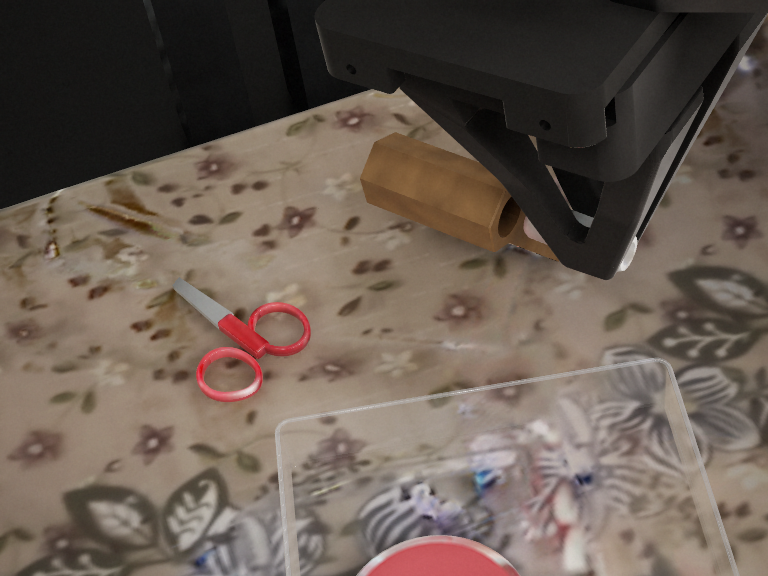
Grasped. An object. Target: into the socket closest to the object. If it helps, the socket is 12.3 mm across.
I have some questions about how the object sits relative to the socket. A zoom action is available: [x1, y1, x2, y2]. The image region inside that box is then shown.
[460, 90, 680, 310]
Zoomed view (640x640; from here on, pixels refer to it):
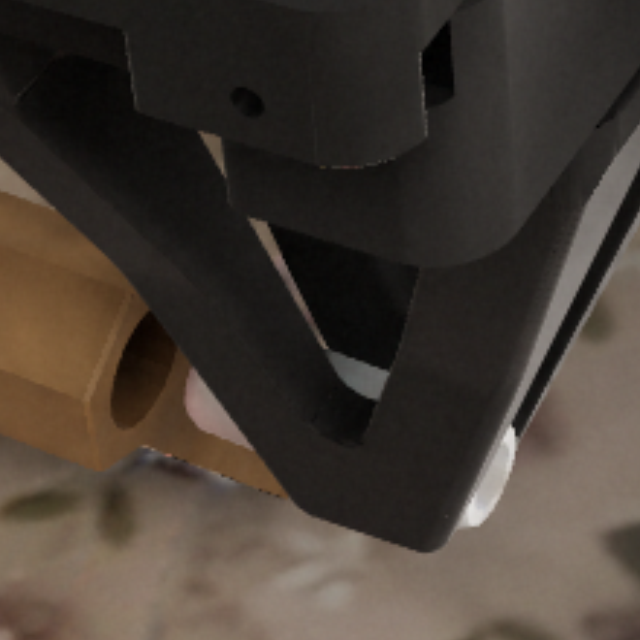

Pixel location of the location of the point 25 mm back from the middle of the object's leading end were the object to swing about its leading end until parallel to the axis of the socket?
[459, 462]

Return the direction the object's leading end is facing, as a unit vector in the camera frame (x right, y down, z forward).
[-0.83, -0.36, 0.44]

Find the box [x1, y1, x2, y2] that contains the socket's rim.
[110, 302, 178, 429]

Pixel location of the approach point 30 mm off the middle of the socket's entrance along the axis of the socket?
[440, 477]

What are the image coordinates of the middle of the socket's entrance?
[145, 366]

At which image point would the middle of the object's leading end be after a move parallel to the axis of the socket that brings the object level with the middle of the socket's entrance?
[148, 345]

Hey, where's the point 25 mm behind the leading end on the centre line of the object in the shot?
[458, 464]

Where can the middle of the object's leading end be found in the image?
[210, 369]

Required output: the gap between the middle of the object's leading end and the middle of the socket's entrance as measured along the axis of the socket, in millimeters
6.5 mm

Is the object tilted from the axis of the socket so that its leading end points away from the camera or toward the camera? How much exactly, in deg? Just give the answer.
0°

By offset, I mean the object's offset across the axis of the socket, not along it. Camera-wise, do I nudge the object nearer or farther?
farther

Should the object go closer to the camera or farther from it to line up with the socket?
Farther
